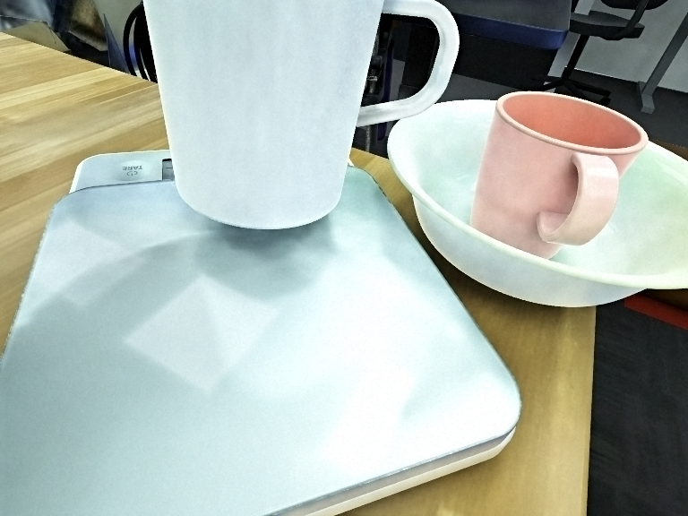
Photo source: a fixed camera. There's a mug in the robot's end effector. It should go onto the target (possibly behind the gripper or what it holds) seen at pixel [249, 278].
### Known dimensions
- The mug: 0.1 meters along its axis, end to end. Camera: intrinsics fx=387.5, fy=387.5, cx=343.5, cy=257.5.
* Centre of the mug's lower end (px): (262, 185)
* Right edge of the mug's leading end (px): (338, 187)
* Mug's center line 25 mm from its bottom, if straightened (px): (258, 127)
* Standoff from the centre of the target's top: 15.7 mm
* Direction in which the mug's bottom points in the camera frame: [-0.15, 0.77, 0.62]
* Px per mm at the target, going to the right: 2.8
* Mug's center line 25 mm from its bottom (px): (263, 126)
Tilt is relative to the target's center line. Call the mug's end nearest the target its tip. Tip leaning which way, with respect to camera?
Toward the camera.
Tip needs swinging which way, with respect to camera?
Away from the camera.
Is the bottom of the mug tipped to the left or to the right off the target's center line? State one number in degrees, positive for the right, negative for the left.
-5
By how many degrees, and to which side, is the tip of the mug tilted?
5° to the left
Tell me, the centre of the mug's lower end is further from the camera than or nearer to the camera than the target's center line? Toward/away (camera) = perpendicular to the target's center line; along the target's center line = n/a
Further
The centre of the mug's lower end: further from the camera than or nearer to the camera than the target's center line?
Further
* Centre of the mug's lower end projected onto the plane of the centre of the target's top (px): (264, 216)
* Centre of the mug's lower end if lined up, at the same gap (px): (245, 246)
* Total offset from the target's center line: 38.7 mm
